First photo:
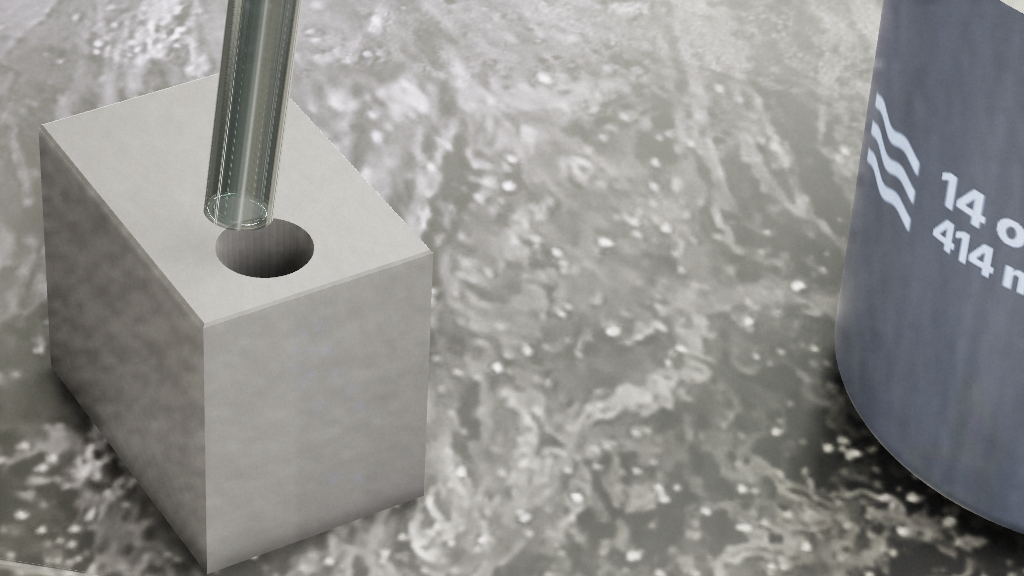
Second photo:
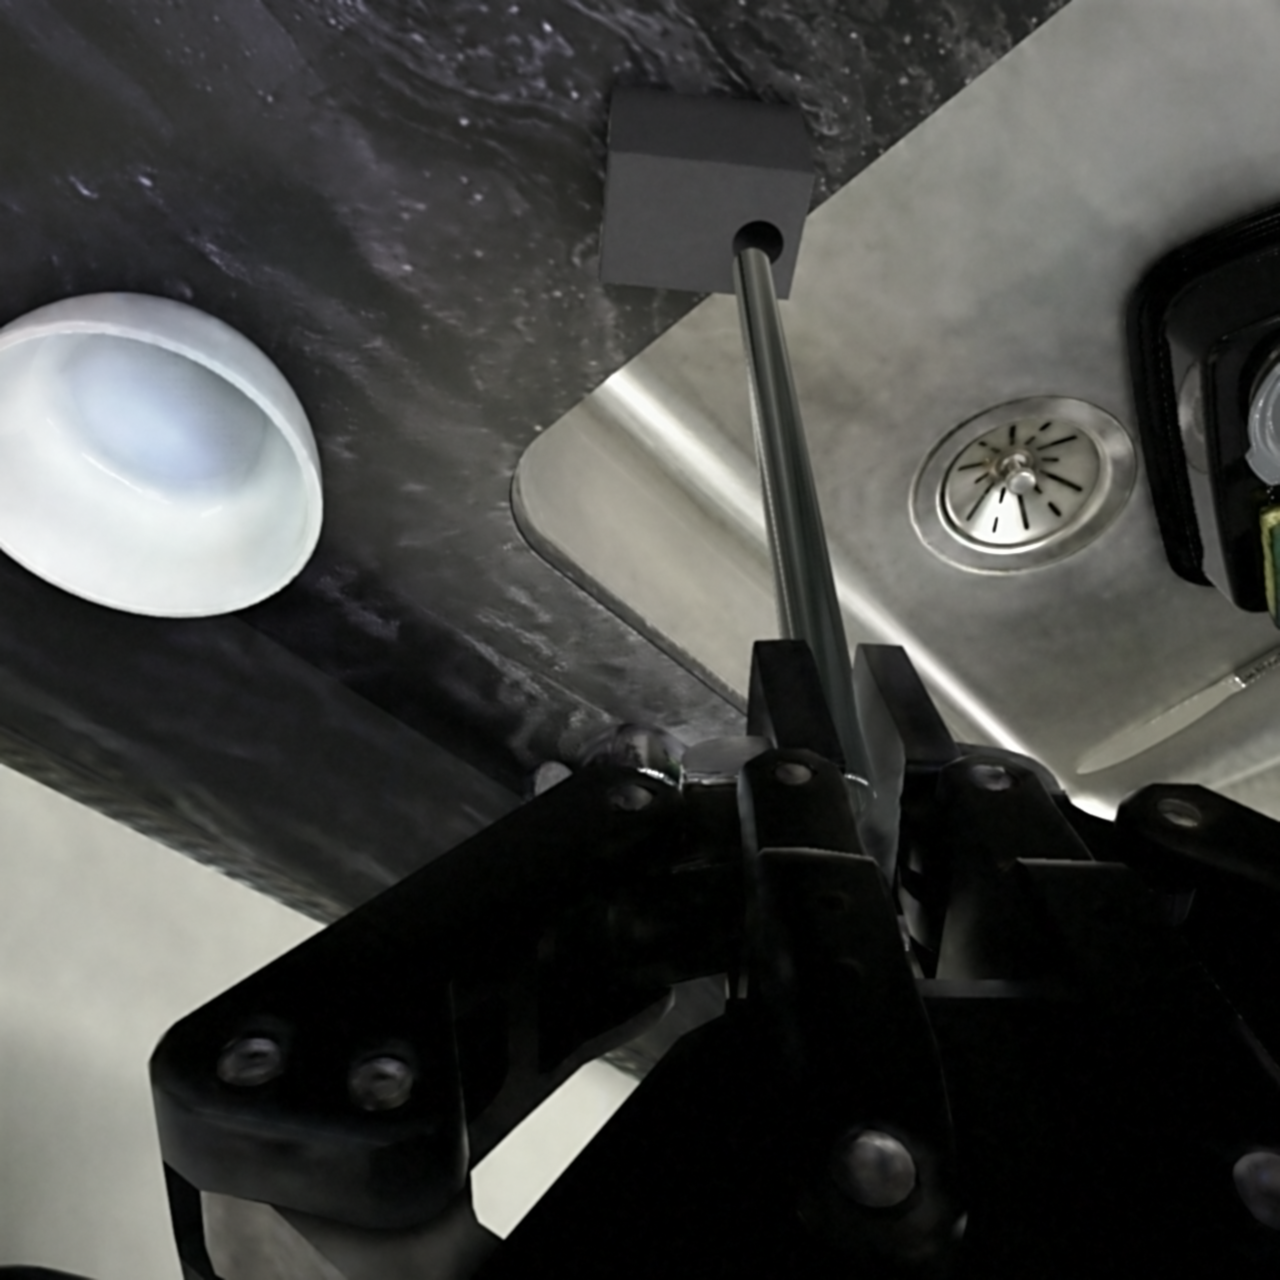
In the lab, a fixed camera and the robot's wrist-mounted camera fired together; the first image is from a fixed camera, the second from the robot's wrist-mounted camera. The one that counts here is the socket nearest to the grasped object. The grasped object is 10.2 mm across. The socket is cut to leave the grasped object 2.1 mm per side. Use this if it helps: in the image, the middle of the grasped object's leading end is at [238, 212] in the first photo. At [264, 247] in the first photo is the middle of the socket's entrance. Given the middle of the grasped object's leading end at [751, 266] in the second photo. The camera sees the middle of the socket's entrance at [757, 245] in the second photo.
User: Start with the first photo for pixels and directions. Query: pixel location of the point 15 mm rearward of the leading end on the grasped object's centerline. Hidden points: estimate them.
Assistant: [249, 122]
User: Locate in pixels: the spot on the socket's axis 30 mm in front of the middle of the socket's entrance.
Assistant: [264, 76]
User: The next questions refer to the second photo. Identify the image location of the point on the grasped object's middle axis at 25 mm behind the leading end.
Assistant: [756, 299]
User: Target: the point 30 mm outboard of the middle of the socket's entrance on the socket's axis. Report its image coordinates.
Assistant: [765, 298]
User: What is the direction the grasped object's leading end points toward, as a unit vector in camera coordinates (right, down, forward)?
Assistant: [0.02, -0.59, 0.81]
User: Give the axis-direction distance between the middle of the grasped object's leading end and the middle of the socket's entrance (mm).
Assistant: 6.4 mm
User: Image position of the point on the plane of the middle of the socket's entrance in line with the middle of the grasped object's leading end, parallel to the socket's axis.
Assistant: [749, 255]
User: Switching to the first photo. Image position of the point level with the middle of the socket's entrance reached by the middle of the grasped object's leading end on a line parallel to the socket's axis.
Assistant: [238, 247]
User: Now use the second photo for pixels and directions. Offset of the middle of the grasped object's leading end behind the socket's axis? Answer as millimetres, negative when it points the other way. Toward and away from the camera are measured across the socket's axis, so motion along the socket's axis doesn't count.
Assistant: +2.7
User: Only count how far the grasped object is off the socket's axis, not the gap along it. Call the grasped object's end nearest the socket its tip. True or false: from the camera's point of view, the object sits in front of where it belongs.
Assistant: False
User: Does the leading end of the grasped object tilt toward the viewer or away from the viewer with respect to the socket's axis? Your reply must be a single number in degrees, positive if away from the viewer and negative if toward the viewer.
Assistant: +8.2
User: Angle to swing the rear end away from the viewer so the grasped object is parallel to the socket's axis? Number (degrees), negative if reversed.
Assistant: +8.2
